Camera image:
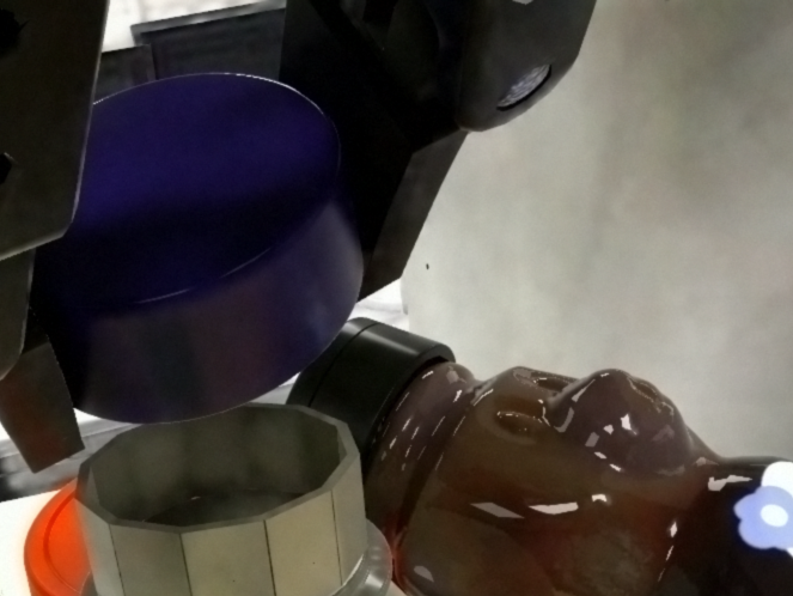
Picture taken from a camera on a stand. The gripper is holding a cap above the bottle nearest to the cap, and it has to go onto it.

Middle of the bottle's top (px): (214, 458)
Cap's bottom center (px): (192, 295)
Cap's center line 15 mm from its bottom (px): (157, 188)
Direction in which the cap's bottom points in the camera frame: [0.22, 0.63, 0.74]
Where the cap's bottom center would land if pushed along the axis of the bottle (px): (217, 446)
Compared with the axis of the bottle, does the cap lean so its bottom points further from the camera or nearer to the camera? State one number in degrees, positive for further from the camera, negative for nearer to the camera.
23
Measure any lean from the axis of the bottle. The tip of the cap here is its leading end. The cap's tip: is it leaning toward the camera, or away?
away
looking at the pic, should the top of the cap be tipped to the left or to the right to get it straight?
right
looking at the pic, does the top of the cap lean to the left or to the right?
left
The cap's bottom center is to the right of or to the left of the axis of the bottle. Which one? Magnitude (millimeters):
Right, 1 mm
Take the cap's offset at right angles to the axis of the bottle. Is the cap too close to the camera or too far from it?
Too far
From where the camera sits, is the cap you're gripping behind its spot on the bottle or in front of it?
Behind
